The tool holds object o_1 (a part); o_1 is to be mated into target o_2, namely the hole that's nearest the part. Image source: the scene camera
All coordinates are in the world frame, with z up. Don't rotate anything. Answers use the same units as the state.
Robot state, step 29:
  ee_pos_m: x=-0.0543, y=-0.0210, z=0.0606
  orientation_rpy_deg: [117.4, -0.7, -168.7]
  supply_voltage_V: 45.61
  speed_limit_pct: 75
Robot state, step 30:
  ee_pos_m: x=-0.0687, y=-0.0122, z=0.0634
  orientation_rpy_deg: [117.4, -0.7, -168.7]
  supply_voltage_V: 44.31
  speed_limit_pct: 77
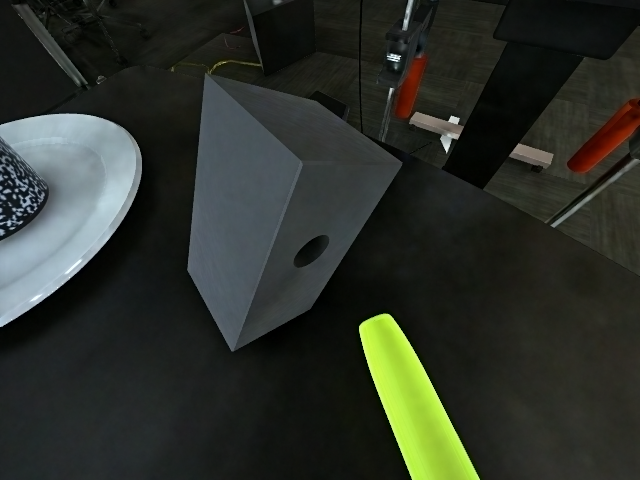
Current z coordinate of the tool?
0.0634 m
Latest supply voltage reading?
44.31 V
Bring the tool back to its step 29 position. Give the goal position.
x=-0.0543, y=-0.0210, z=0.0606
